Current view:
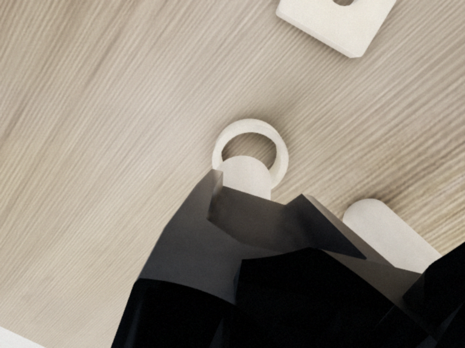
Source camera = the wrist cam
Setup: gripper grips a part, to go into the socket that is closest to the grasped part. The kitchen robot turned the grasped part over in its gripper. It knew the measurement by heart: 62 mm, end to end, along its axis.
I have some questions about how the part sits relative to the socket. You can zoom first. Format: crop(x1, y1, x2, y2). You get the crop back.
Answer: crop(170, 100, 310, 240)
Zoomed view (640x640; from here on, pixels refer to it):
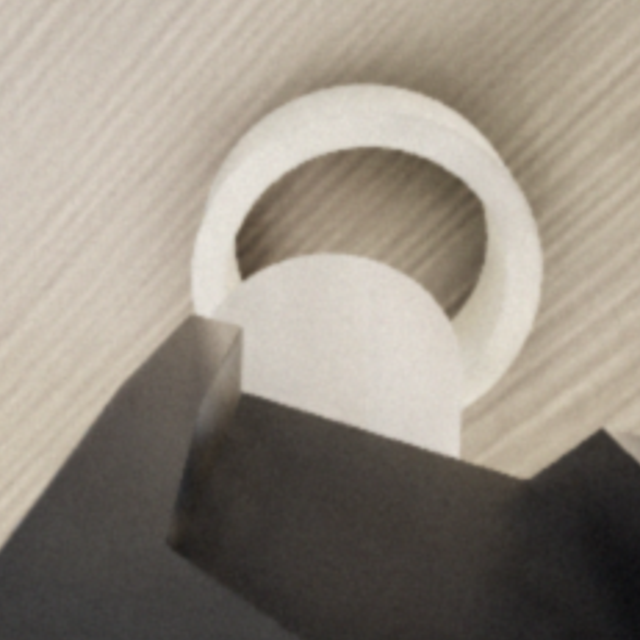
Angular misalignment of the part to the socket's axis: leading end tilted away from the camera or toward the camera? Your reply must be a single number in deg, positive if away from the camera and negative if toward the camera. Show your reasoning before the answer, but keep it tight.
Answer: If it were straight, the part would be seen about 26° from end-on
It's seen about 25° from end-on
Its tail end leans 26 - 25 = 1° toward the camera, so its leading end points away from the camera
Answer: 1
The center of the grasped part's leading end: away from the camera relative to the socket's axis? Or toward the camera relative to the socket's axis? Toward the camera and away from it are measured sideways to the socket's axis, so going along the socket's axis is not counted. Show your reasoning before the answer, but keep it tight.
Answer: Leading end at (327, 378), socket at (366, 285)
Gap along the axis ≈ 30.4 mm
Pushed straight in, it lands at (322, 265)
Its miss has a component of 24.5 px toward the camera
Scale that way ≈ 8.05 px/mm
Offset = 24.5 / 8.05 = 3.0 mm
Answer: toward
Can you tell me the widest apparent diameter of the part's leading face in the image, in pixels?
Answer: 268 px
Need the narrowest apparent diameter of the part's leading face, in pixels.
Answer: 241 px
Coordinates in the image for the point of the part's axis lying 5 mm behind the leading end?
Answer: (329, 403)
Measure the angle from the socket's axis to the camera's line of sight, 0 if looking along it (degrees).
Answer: 21°
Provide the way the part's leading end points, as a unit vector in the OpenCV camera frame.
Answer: [0.00, -0.39, 0.92]
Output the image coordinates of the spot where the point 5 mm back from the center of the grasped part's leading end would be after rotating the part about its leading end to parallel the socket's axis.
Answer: (328, 403)
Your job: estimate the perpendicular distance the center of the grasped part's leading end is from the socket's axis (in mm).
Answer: 5.7 mm
